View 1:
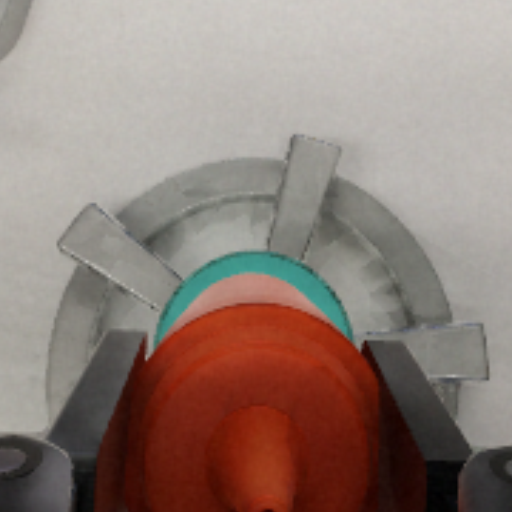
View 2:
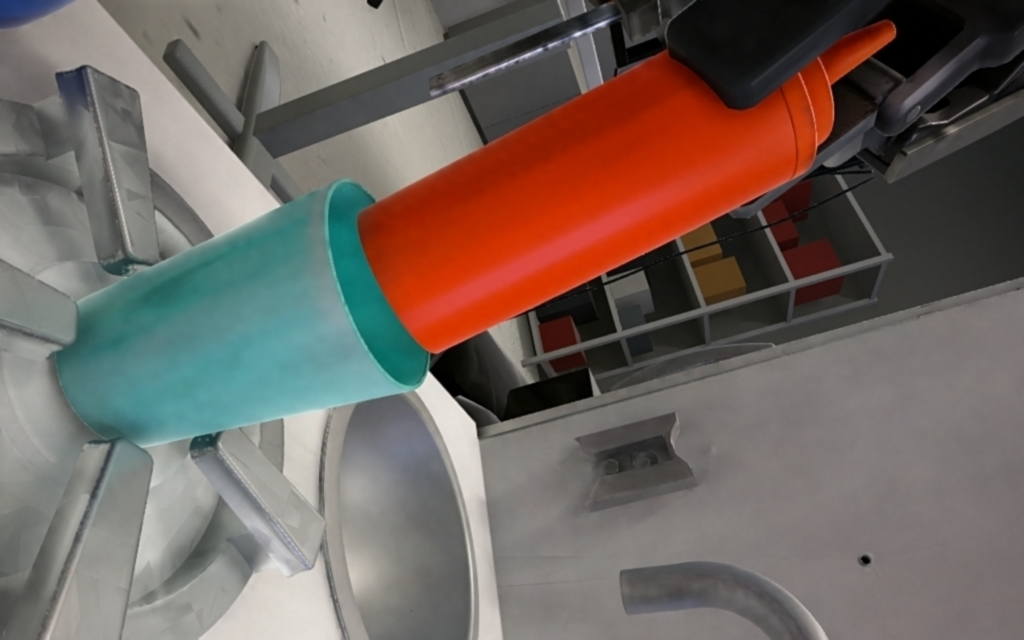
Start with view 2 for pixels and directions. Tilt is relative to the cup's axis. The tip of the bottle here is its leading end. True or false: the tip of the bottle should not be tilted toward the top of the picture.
False
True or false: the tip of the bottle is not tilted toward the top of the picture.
True
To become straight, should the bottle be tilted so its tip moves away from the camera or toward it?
It should be tilted so its tip moves away from the camera.
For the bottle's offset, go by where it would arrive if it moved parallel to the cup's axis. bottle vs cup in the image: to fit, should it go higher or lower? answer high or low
high
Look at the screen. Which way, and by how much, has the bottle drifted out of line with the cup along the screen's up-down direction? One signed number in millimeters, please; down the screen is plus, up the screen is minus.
+0.7 mm
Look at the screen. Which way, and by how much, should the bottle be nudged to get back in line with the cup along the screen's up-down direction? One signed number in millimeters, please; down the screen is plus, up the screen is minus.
-0.7 mm
